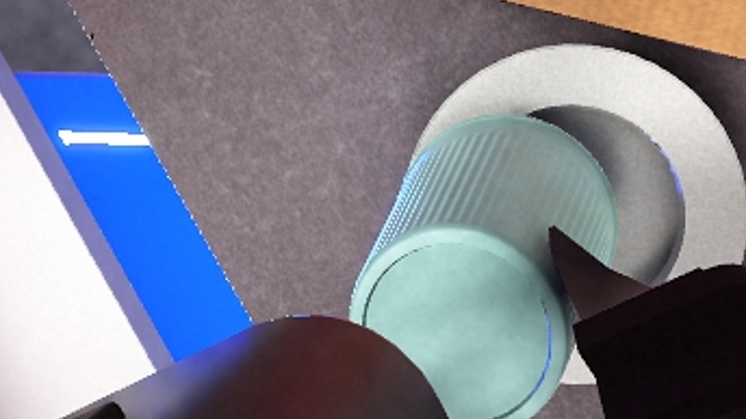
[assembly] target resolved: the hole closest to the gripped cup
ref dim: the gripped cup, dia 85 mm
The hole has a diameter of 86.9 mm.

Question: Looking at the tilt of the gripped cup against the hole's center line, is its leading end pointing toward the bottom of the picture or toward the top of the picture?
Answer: up
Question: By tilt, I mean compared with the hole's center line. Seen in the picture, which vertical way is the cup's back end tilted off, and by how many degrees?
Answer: Down, 4.1°
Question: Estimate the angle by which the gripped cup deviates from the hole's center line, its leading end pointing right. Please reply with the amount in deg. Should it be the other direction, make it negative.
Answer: 2.1
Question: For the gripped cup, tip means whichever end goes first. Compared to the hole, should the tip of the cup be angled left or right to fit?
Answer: Left.
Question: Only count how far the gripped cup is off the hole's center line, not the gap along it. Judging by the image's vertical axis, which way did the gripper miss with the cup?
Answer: Down
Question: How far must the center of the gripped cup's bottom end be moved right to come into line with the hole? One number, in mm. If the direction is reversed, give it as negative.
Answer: 24.9
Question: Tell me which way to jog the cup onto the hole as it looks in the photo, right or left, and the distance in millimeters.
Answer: Right, 24.9 millimeters
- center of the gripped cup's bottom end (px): [505, 223]
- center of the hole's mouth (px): [570, 216]
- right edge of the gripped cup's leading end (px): [617, 227]
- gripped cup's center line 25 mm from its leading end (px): [497, 241]
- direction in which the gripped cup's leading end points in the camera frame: [0.16, -0.13, 0.98]
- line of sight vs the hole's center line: 10.3°
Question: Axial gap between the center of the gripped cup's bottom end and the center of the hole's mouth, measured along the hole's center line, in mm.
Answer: Can't tell exactly from nearly end-on: probably 0 to 16 mm. A side view would settle it.
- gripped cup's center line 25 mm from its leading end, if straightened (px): [499, 236]
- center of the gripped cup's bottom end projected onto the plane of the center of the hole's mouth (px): [506, 220]
